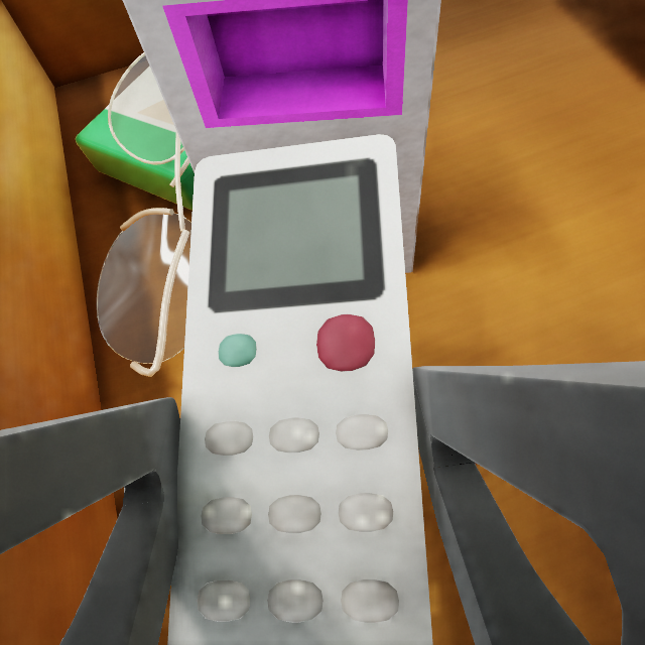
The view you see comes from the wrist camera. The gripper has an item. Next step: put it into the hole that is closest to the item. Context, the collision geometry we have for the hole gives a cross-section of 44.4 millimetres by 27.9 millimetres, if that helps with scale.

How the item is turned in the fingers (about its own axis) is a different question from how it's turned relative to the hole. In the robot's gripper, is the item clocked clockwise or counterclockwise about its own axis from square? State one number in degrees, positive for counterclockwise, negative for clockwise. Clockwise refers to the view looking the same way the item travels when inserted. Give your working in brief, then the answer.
Across its leading end, its midline runs from (217, 190) to (394, 168)
Square in the fingers, that would run from (215, 184) to (394, 174)
So it's rolled about 6° counterclockwise
Final answer: 6
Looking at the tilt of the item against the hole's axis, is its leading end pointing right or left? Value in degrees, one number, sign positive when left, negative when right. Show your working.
Leading end at (304, 179)
50 mm back along its center line: (307, 410)
If it were straight, that would be at (297, 397)
The difference has a component of 11.8 px right
At about 5.59 px/mm, that's 11.8 / 5.59 = 2.1 mm
Its rear end leans asin(2.1 / 50) = 2° that way, so its leading end points left
Final answer: 2
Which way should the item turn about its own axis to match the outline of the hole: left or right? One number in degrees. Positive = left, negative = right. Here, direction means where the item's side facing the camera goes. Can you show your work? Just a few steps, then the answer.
Across its leading end, its midline runs from (217, 190) to (394, 168)
Matched to the hole, that would run from (215, 186) to (394, 173)
So it's rolled about 5° left
Final answer: -5
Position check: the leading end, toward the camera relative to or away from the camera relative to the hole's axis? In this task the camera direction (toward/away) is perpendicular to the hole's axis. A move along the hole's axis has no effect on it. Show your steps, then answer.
Leading end at (304, 179), hole at (293, 65)
Gap along the axis ≈ 32.8 mm
Pushed straight in, it lands at (307, 80)
Its miss has a component of 13.8 px away from the camera
Scale that way ≈ 3.66 px/mm
Offset = 13.8 / 3.66 = 3.8 mm
Final answer: Away
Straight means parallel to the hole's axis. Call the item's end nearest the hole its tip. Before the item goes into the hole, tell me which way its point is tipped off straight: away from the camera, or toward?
Toward
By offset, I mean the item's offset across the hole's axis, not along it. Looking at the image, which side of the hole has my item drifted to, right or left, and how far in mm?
Right, 3.4 mm
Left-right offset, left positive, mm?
-3.4 mm
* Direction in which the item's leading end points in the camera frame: [-0.02, -0.95, 0.33]
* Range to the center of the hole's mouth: 14.2 cm
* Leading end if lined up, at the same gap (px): (288, 166)
